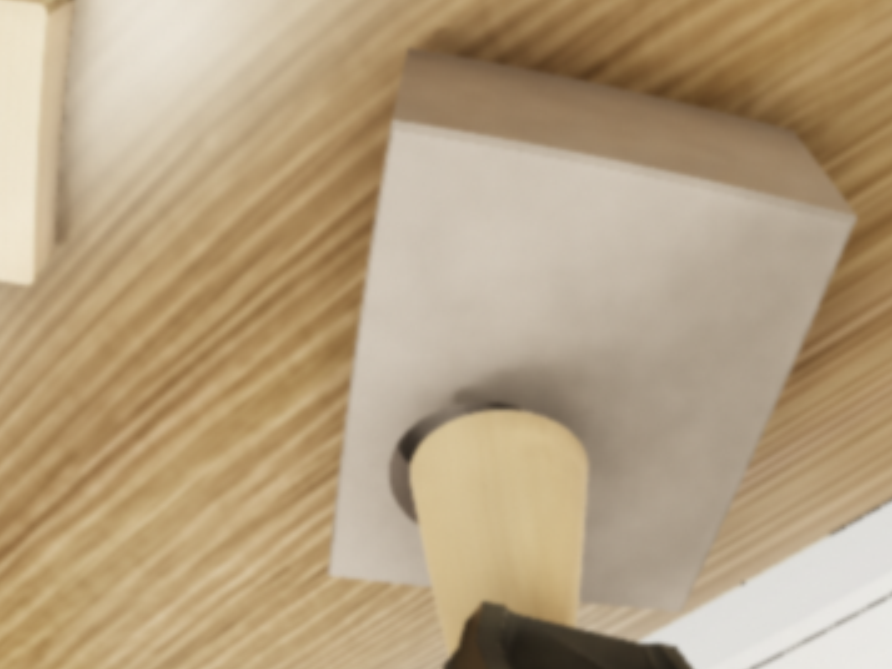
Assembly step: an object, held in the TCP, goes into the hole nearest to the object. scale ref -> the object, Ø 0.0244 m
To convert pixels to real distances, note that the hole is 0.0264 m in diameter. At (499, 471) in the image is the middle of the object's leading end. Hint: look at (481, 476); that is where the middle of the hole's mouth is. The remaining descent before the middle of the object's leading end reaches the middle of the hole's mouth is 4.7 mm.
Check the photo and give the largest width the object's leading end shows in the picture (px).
178 px
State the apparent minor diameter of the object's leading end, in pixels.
118 px
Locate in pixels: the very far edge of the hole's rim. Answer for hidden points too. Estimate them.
(484, 542)
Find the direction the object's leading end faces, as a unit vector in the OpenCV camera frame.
[-0.12, -0.76, 0.64]
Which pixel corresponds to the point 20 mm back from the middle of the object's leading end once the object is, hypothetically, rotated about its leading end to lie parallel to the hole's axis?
(505, 577)
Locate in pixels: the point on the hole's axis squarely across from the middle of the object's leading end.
(481, 498)
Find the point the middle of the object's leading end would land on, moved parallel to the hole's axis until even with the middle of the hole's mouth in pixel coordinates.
(497, 449)
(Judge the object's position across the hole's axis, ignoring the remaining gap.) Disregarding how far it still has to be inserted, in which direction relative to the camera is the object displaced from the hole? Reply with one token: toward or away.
toward
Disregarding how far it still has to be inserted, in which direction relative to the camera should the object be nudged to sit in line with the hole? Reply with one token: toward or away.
away
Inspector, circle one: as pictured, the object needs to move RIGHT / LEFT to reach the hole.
Left
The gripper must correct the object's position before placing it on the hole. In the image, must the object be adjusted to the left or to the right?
To the left
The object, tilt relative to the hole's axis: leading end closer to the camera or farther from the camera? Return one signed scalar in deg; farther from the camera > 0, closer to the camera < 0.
-9
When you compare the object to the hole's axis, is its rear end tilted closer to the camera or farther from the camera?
Farther
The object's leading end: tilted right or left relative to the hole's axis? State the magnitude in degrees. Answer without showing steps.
0°
